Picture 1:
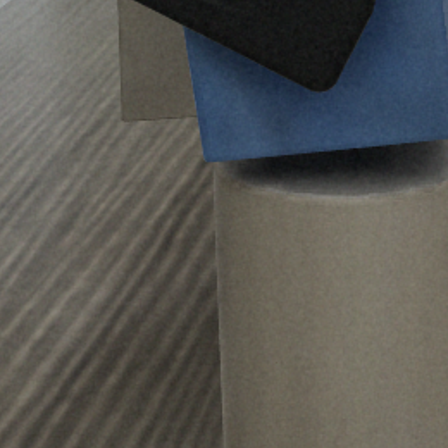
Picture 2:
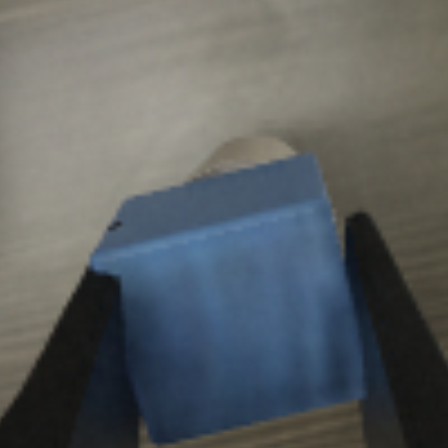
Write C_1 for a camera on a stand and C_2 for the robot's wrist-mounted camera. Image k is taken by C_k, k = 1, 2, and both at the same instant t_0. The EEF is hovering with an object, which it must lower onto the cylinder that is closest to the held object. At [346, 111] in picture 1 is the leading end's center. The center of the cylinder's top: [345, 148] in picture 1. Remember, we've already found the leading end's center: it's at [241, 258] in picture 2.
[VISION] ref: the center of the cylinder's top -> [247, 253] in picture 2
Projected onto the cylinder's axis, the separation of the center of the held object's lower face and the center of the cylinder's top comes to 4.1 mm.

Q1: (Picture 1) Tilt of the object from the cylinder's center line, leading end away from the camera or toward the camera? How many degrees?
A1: Toward, 2 degrees

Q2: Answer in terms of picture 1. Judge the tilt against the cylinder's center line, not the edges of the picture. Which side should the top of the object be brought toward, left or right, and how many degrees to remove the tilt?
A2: Right, 7°

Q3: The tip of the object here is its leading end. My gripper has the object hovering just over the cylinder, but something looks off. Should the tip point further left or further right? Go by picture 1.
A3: Further left.
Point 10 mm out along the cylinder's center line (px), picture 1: [344, 62]
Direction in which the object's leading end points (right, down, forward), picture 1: [0.13, 0.98, 0.15]
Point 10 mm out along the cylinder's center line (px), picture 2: [245, 264]
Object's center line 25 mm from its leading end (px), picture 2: [237, 316]
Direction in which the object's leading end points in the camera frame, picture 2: [-0.03, -0.31, 0.95]
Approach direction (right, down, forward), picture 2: [-0.02, -0.19, 0.98]
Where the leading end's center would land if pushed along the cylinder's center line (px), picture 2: [242, 253]
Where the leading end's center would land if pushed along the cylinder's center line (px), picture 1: [346, 146]

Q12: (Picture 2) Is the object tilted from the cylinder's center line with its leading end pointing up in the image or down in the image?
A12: Up

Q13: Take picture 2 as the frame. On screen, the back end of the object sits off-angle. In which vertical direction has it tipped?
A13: Down
